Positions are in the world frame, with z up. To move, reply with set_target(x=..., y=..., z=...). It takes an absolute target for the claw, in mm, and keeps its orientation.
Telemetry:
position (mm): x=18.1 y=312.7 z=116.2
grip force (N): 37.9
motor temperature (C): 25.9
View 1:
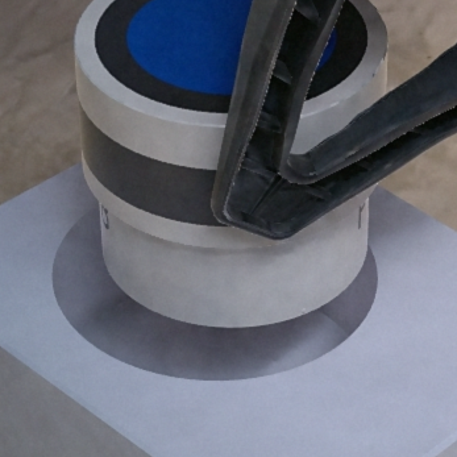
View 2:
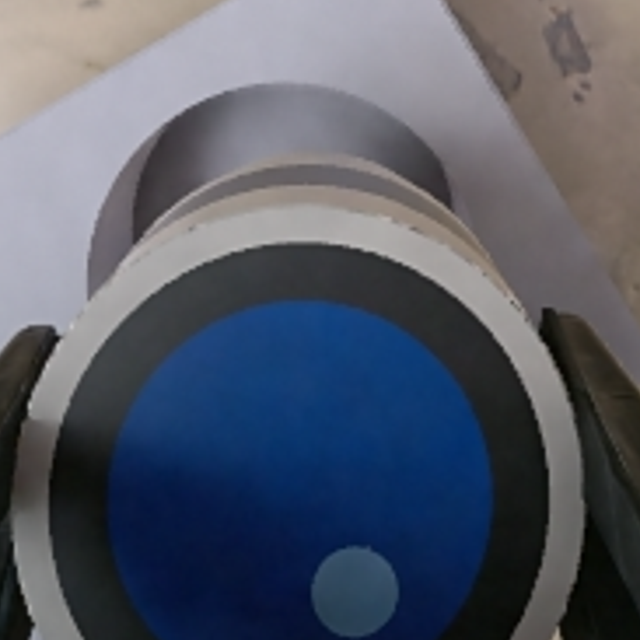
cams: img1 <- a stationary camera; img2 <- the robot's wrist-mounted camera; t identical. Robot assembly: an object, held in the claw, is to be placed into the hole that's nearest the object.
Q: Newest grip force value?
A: 37.9 N
